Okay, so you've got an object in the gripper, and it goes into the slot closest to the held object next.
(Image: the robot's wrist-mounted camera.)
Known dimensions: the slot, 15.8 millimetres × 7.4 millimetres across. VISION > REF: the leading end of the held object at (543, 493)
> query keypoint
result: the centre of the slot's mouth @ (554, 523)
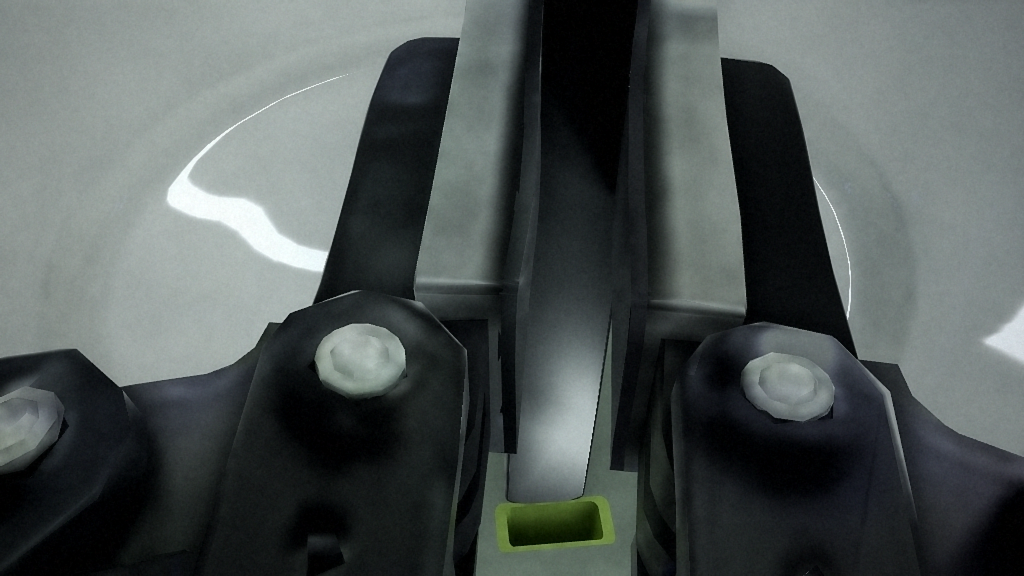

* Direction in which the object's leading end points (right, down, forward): [-0.03, 0.76, 0.65]
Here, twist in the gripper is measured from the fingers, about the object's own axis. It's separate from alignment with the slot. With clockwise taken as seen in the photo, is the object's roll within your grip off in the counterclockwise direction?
Yes
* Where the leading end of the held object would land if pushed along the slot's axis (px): (538, 574)
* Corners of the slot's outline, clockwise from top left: (505, 507), (597, 500), (604, 539), (509, 547)
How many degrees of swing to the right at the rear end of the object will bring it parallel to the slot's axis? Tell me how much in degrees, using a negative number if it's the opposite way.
-1
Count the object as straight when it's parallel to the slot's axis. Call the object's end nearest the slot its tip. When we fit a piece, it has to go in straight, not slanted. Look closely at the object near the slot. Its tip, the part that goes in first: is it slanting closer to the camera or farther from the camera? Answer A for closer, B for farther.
A
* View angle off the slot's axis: 31 degrees
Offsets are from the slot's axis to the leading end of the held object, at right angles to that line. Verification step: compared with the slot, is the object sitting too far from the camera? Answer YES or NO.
NO
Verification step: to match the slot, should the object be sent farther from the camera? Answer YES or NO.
YES
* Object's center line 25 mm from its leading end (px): (554, 371)
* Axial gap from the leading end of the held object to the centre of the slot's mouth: 24 mm
